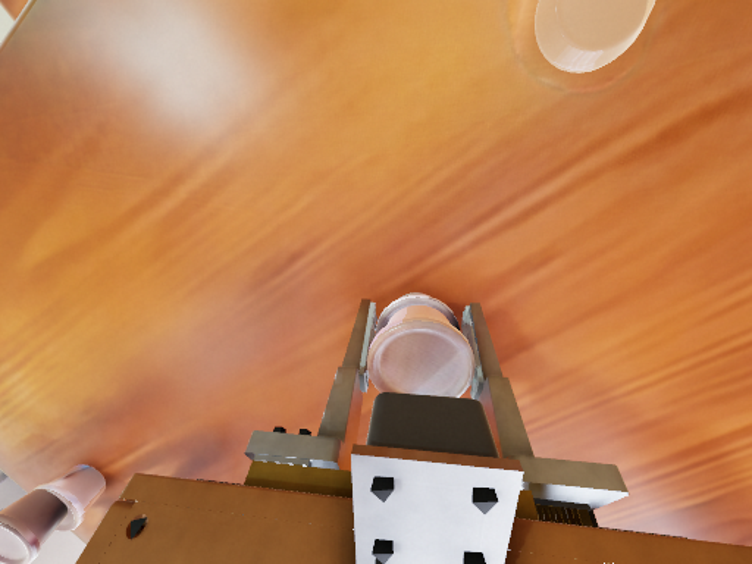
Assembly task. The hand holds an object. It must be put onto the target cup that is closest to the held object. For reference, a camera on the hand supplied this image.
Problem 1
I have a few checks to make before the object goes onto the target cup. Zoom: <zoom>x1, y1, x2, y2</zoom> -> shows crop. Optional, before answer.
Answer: <zoom>320, 240, 510, 430</zoom>
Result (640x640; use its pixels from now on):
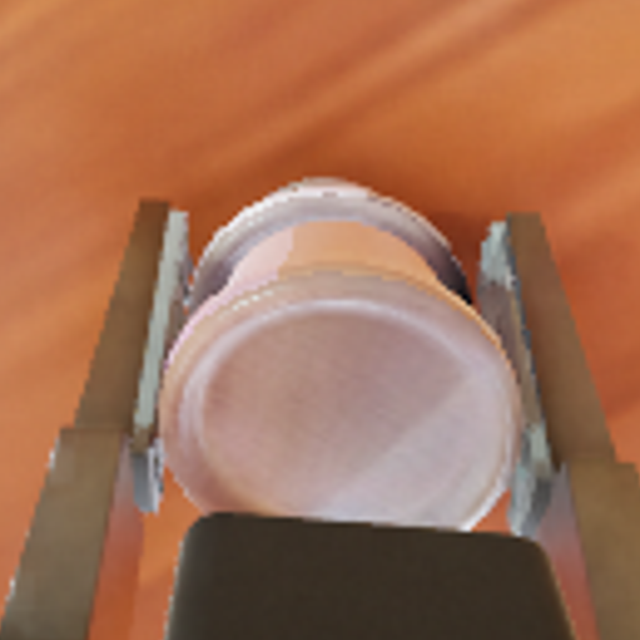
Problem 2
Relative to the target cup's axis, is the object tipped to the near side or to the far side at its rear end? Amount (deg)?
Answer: far side, 5.6°
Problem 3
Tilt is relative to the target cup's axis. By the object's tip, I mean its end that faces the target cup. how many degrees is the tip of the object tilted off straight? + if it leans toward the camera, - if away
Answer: +5.6°
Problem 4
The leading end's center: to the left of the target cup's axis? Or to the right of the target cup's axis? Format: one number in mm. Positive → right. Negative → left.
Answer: +0.7
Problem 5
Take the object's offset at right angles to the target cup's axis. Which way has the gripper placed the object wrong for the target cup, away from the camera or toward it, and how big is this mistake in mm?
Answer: Toward the camera, 4.5 mm.
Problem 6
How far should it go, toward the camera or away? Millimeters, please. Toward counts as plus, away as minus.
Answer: -4.5 mm
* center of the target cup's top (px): (328, 331)
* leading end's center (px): (332, 314)
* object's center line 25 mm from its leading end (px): (336, 431)
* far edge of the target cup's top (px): (337, 457)
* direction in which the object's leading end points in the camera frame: [0.12, -0.37, 0.92]
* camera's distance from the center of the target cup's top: 14.3 cm
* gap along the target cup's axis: 3.8 mm
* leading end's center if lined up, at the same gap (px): (329, 344)
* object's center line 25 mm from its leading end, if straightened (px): (339, 413)
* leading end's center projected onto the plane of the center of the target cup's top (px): (331, 303)
